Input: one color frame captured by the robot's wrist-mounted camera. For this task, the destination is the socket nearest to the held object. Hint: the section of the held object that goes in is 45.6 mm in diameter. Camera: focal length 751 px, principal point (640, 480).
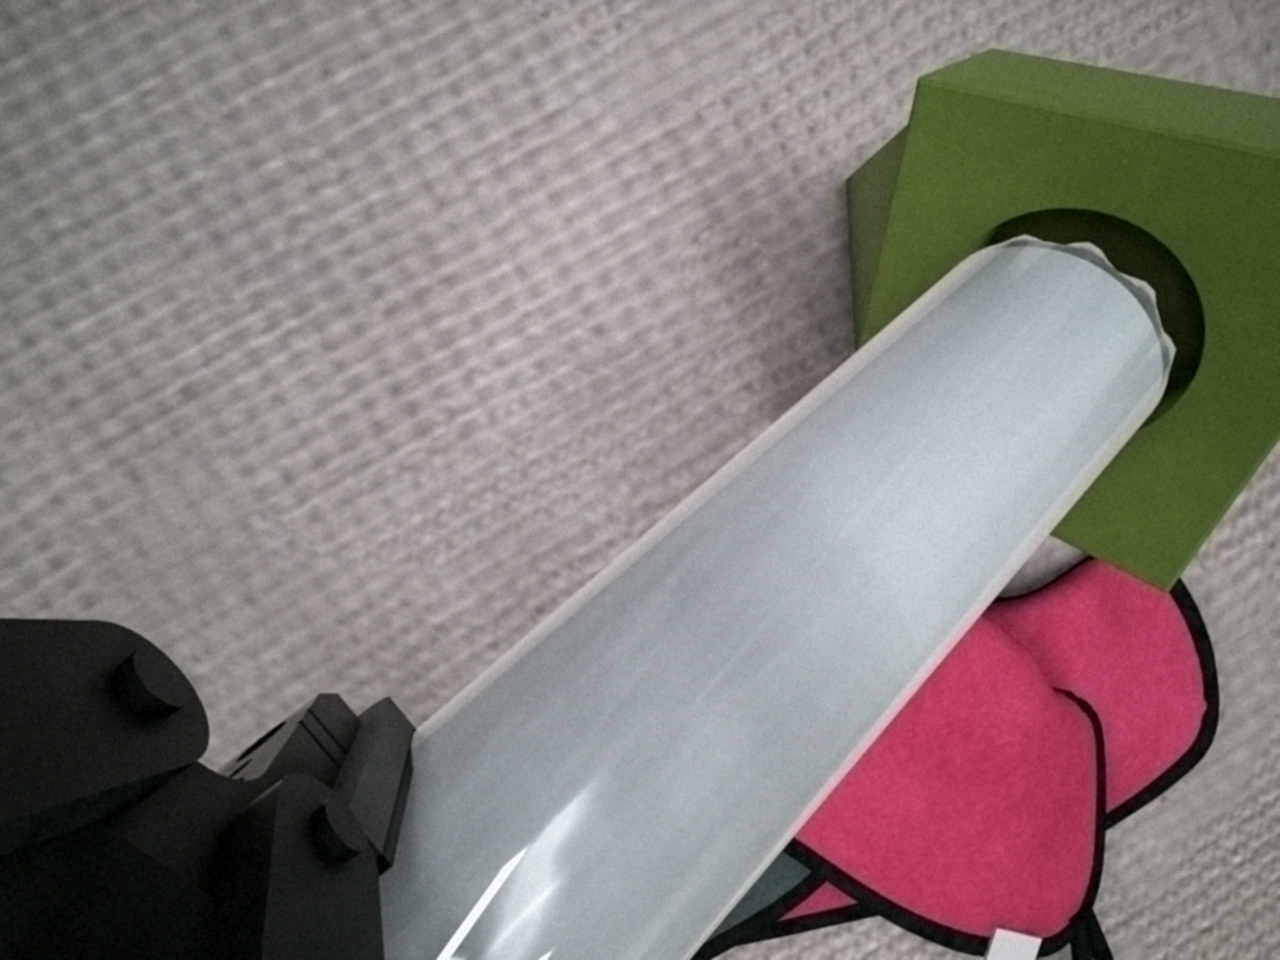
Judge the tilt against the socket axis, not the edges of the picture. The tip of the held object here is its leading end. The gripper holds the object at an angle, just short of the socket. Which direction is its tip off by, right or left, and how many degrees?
Right, 3 degrees
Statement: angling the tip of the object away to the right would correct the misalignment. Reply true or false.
false
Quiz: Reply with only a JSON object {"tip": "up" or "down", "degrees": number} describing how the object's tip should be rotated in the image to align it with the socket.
{"tip": "down", "degrees": 11}
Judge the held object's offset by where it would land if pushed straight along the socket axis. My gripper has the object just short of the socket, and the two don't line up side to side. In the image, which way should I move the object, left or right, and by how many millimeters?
Left, 0.8 mm
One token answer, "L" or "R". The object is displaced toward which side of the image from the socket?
R
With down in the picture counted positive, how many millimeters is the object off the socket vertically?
-2.7 mm
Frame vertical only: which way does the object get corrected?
Toward the bottom
